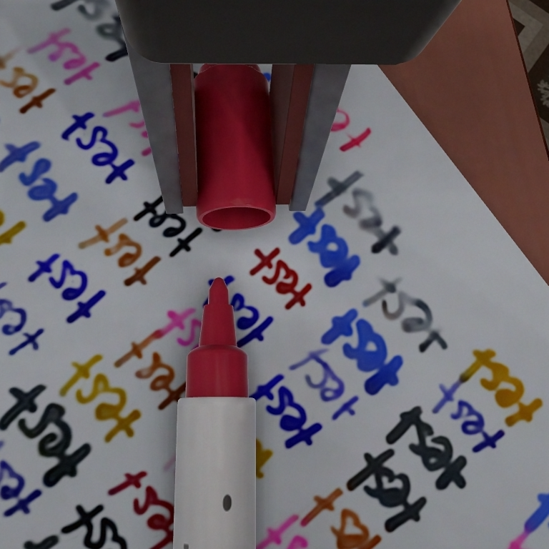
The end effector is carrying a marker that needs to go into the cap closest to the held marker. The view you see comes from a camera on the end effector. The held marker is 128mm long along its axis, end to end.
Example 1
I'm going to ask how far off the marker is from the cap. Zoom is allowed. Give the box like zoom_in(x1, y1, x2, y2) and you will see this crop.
zoom_in(130, 140, 400, 410)
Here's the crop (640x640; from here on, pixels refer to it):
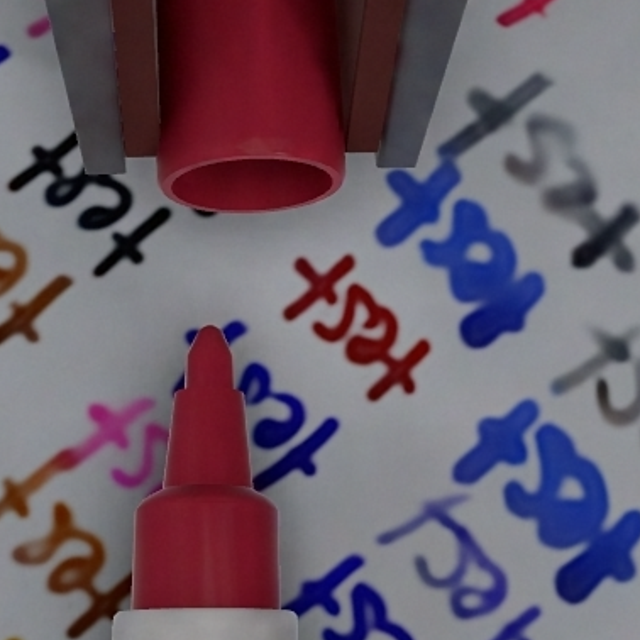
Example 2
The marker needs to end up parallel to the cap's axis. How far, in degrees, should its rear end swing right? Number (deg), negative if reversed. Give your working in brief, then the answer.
Leading end at (210, 322)
20 mm back along its center line: (207, 536)
If it were straight, that would be at (218, 535)
The difference has a component of 11.5 px left
At about 11.01 px/mm, that's 11.5 / 11.01 = 1.0 mm
Its rear end leans asin(1.0 / 20) = 3° that way, so its leading end points right
Answer: 3
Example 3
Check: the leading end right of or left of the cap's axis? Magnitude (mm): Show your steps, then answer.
Leading end at (210, 322), cap at (252, 186)
Gap along the axis ≈ 8.7 mm
Pushed straight in, it lands at (207, 234)
Its miss has a component of 47.2 px left
Scale that way ≈ 11.0 px/mm
Offset = 47.2 / 11.0 = 4.3 mm
Answer: left, 4.3 mm
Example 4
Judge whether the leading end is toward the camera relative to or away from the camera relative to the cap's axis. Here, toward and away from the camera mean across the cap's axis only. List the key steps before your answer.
Leading end at (210, 322), cap at (252, 186)
Gap along the axis ≈ 8.7 mm
Pushed straight in, it lands at (207, 234)
Its miss has a component of 46.8 px away from the camera
Scale that way ≈ 3.32 px/mm
Offset = 46.8 / 3.32 = 14.1 mm
Answer: away
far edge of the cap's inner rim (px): (252, 210)
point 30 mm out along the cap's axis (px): (268, 535)
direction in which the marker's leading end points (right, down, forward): [-0.01, -0.97, 0.24]
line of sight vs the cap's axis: 71°
